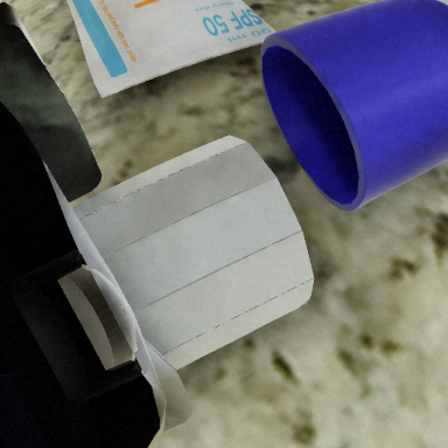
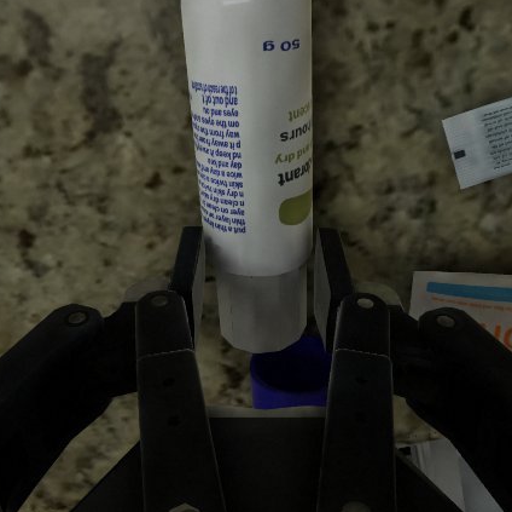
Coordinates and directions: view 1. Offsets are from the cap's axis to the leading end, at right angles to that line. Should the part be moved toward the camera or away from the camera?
away from the camera
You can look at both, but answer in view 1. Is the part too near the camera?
Yes
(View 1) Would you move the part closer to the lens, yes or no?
No
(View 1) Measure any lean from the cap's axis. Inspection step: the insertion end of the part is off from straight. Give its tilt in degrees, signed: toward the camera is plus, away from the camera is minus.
-7°
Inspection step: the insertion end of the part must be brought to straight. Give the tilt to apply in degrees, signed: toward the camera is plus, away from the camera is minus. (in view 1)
7°
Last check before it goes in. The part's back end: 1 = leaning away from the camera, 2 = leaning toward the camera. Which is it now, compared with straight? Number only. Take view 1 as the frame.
2
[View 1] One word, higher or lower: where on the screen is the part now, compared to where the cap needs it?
lower
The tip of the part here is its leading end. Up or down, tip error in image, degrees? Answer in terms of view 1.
Down 3°
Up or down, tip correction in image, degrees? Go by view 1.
Up 3°
